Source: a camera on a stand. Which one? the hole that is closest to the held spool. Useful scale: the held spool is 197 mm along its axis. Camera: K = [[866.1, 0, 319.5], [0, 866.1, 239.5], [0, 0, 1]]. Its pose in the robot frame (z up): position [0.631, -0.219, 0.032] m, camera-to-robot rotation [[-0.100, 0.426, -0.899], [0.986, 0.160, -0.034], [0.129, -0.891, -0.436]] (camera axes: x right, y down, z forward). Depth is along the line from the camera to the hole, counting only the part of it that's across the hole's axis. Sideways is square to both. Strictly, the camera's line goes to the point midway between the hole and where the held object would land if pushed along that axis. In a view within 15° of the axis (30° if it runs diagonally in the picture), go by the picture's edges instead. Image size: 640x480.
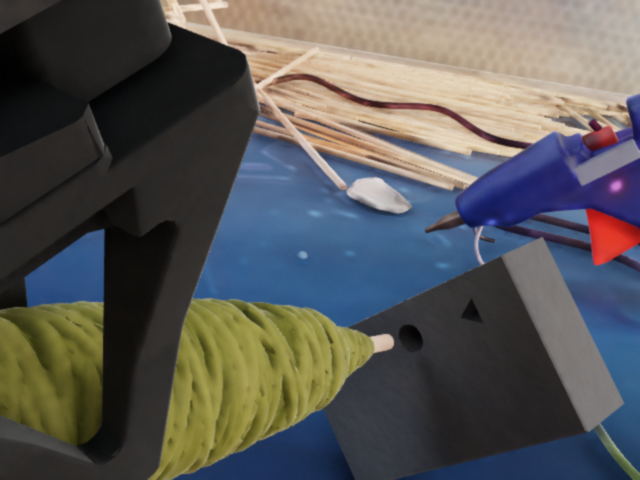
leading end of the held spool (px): (388, 341)
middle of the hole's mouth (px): (410, 338)
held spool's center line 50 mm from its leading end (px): (258, 367)
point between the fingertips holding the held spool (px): (58, 439)
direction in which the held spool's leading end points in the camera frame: [0.64, -0.03, 0.77]
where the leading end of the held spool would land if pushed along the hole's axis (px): (412, 329)

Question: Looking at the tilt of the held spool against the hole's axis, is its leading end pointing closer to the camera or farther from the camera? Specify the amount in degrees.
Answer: farther, 10°

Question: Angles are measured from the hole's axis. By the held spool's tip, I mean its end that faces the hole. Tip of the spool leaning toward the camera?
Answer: No

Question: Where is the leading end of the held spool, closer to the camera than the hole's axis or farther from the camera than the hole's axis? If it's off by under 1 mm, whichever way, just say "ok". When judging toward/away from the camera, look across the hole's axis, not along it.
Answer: closer

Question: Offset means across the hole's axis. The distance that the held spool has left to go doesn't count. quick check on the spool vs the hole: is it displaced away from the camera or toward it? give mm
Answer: toward the camera, 2.3 mm

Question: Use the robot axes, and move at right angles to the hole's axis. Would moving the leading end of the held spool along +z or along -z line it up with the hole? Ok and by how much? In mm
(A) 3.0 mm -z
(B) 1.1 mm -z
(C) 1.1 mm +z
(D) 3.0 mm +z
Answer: A

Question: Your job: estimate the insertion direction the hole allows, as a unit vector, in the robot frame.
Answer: [-0.78, 0.62, 0.00]

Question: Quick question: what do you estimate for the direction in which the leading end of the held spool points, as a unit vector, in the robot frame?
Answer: [-0.77, 0.60, -0.23]

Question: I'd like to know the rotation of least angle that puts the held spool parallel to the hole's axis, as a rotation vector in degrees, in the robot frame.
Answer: [8, 10, 0]
